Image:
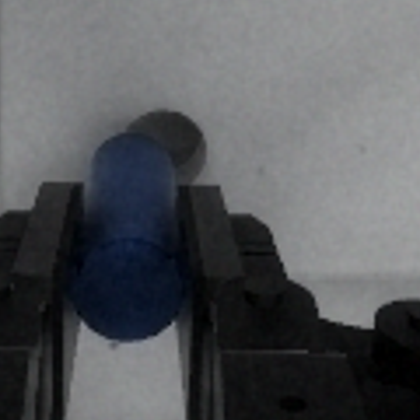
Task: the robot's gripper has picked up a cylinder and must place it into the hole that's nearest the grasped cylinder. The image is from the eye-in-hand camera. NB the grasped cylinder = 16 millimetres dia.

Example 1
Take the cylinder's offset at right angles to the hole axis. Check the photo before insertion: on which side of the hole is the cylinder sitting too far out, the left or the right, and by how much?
The left, 6.2 mm
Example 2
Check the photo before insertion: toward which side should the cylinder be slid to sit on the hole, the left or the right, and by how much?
The right, 6.2 mm
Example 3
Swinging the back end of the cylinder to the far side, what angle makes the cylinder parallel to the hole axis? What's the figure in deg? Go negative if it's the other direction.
-1
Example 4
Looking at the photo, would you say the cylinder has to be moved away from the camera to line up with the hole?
No
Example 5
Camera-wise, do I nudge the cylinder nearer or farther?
nearer
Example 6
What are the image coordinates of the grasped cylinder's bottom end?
x=131, y=171
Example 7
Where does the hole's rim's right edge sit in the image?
x=206, y=150
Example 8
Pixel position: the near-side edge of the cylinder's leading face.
x=129, y=131
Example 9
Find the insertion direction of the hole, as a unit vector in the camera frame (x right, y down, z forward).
[-0.04, -0.22, 0.97]
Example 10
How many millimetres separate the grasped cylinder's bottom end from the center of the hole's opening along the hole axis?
3.1 mm
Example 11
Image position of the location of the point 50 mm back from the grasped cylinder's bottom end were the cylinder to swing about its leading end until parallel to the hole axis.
x=131, y=285
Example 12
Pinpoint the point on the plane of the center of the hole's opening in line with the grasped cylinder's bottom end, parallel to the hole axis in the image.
x=131, y=166
